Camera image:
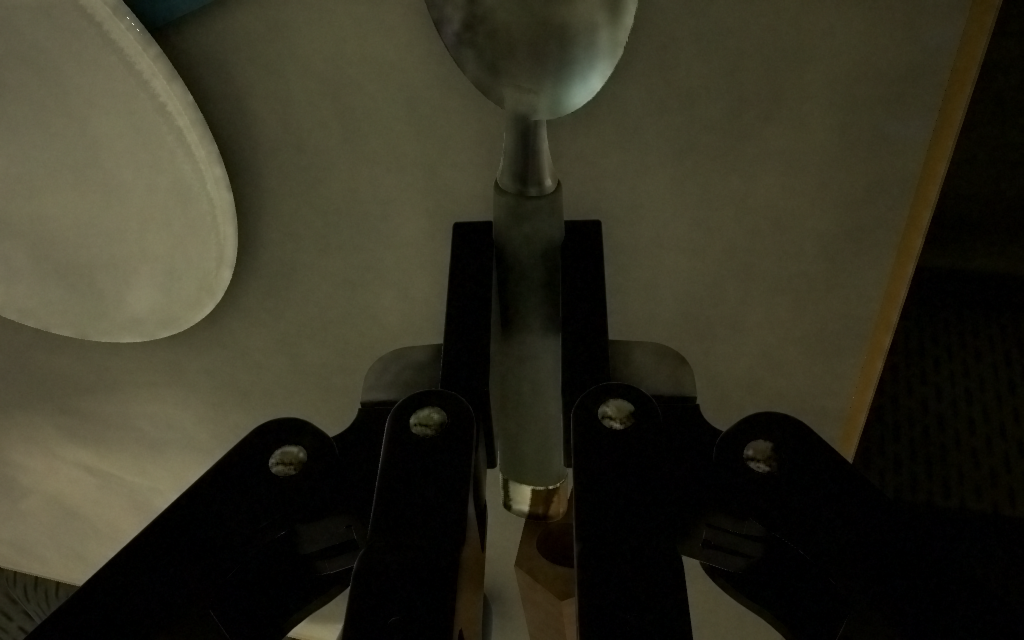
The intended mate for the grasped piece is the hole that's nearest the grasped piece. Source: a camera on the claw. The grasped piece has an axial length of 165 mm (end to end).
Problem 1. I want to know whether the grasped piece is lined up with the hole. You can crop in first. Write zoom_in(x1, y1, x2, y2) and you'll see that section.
zoom_in(360, 290, 690, 620)
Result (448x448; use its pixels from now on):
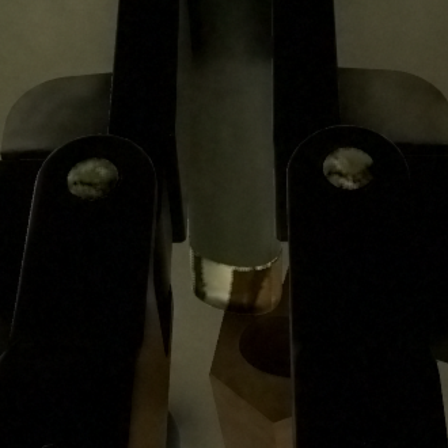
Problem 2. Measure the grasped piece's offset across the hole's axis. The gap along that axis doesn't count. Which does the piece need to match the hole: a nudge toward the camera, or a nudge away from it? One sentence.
It needs a nudge toward the camera.
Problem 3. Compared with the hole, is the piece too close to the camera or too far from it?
Too far
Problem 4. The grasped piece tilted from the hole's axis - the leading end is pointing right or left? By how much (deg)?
4 degrees left
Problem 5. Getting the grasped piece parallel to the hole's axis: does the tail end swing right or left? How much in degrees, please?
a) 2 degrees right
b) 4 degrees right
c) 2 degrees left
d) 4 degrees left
d
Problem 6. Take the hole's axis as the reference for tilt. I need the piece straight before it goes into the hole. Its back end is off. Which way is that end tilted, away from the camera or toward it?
Toward the camera.
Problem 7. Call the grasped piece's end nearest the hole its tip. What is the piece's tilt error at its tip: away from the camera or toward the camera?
The tip is off by 3° away from the camera.
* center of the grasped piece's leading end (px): (236, 292)
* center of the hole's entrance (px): (288, 346)
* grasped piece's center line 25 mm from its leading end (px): (234, 212)
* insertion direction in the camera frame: [0.11, 0.70, 0.71]
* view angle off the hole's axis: 30 degrees
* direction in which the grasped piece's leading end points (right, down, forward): [0.03, 0.67, 0.74]
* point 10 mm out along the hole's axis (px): (284, 315)
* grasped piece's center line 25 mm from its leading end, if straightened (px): (221, 208)
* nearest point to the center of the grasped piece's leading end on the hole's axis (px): (288, 343)
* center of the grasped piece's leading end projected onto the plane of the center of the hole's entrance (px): (236, 295)
